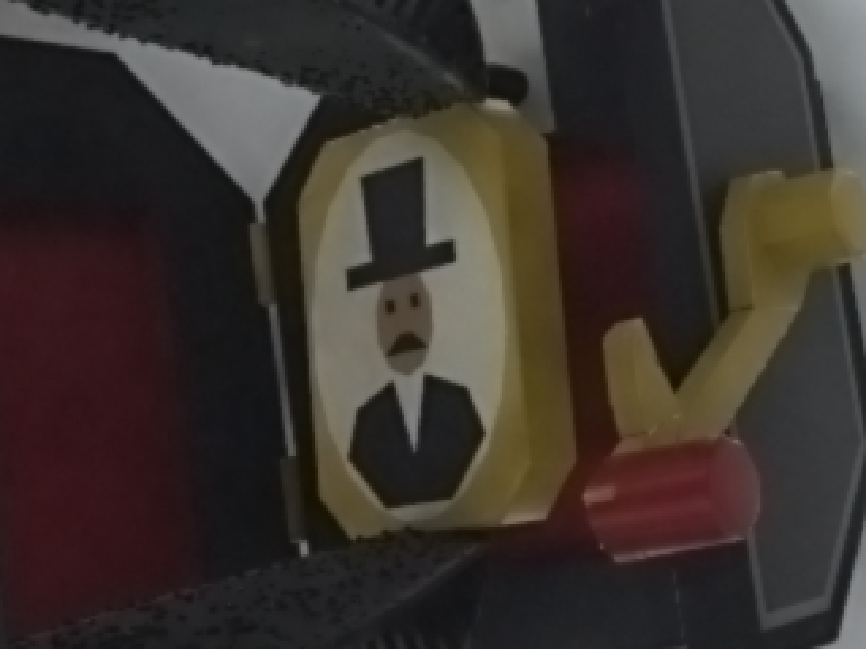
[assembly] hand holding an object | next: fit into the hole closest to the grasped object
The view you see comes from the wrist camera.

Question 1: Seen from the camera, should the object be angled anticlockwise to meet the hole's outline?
Yes
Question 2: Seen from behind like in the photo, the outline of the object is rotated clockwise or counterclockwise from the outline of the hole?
clockwise
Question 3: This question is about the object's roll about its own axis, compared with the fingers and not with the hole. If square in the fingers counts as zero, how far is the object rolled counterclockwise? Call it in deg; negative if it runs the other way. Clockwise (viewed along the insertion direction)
9
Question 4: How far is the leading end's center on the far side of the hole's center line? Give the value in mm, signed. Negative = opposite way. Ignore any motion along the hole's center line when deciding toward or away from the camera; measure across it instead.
2.5
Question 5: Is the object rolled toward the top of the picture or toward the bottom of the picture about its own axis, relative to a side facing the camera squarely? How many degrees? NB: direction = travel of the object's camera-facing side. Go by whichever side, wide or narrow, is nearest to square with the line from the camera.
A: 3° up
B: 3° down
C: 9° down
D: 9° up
D
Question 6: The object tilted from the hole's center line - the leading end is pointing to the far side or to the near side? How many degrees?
near side, 14°
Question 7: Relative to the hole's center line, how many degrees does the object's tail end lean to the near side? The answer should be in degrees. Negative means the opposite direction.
-14
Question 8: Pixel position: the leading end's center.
[456, 324]
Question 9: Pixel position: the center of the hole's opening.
[529, 357]
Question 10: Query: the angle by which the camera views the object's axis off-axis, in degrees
53°
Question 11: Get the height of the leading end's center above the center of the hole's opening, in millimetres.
10.6 mm
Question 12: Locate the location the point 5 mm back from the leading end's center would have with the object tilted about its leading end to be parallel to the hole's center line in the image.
[427, 324]
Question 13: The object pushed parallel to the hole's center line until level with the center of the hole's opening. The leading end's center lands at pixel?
[512, 325]
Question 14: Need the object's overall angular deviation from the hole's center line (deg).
14°
